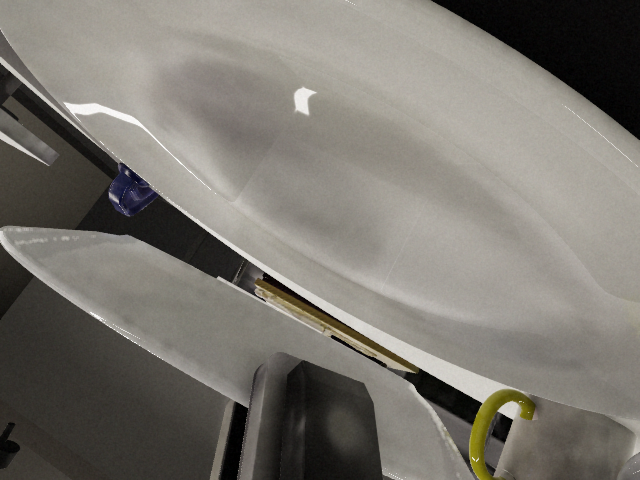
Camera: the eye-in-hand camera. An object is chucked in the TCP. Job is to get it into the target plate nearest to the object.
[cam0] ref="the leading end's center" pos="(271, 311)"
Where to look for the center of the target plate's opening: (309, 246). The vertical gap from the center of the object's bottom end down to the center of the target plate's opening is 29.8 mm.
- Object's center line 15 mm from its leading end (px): (254, 343)
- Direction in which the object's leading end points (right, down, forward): [0.45, -0.86, 0.24]
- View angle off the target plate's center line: 77°
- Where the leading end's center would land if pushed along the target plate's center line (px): (304, 253)
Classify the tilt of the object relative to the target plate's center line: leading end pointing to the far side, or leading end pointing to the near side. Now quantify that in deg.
Near side, 1°
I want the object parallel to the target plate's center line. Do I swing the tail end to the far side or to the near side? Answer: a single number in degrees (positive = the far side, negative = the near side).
-1
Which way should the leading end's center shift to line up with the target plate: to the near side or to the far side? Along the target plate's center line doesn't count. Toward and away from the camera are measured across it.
Near side
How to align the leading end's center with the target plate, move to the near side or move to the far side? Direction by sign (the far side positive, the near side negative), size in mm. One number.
-17.0
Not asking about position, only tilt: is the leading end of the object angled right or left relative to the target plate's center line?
Left
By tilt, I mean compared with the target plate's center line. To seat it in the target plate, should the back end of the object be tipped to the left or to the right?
left
